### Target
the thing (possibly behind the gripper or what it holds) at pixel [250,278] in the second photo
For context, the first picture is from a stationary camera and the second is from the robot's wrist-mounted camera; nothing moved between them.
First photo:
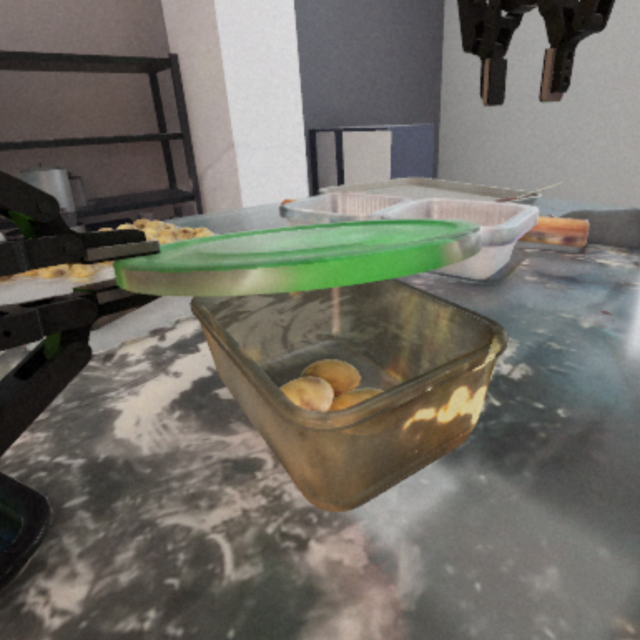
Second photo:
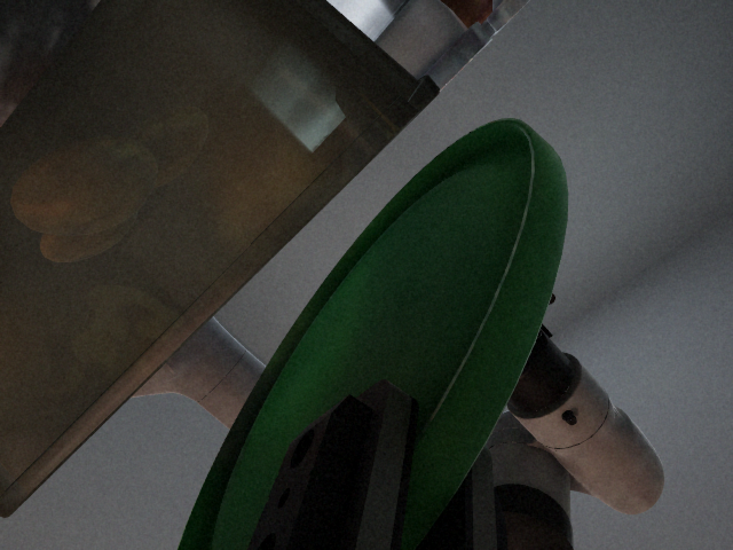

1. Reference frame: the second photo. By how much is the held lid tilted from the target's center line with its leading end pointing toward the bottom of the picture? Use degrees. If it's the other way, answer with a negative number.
9
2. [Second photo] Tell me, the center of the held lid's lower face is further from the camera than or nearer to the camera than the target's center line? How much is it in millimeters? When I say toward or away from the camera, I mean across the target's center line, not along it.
12 mm nearer
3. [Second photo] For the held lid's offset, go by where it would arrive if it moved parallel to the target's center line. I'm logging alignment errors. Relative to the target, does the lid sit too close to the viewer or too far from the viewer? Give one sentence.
It sits too close to the viewer.
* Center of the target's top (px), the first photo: [330, 311]
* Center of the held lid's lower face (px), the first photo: [304, 254]
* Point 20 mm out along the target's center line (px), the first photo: [328, 280]
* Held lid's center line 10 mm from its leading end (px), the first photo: [302, 237]
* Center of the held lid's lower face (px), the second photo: [329, 332]
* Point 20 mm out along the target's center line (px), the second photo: [287, 312]
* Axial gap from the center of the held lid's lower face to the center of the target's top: 36 mm
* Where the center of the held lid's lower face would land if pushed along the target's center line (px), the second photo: [261, 268]
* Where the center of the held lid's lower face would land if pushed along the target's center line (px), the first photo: [309, 310]
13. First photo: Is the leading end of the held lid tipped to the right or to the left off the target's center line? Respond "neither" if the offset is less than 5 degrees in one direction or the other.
neither
